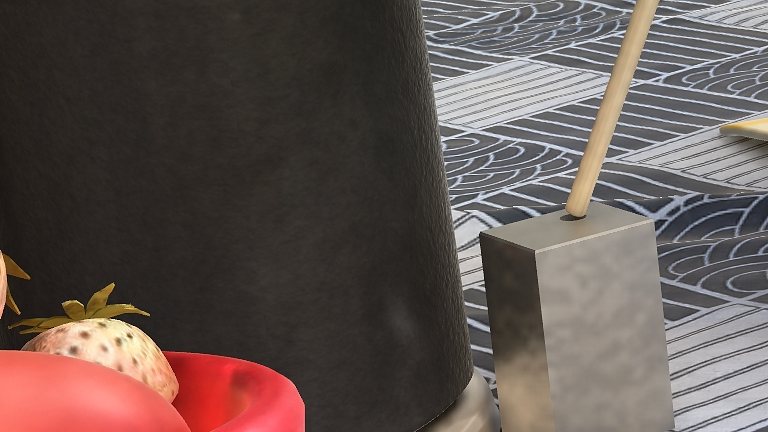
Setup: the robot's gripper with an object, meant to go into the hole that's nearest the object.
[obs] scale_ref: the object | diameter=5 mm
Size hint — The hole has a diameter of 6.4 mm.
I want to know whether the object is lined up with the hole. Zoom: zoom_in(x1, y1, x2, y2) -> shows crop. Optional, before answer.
zoom_in(500, 100, 660, 260)
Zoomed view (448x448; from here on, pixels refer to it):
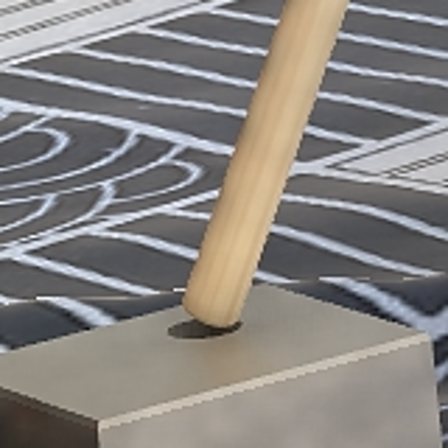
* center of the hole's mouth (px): (204, 328)
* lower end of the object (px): (208, 316)
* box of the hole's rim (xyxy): [166, 317, 242, 338]
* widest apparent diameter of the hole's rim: 77 px
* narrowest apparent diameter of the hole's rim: 20 px
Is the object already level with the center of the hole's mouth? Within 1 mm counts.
yes
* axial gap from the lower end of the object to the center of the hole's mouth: 1.0 mm
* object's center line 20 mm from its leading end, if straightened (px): (182, 81)
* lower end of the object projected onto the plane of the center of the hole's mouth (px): (209, 327)
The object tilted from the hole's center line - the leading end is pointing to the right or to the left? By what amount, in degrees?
left, 23.4°
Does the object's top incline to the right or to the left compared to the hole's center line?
right
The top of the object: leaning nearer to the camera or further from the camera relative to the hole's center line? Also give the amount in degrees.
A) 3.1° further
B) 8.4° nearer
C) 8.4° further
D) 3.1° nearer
B
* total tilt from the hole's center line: 24.8°
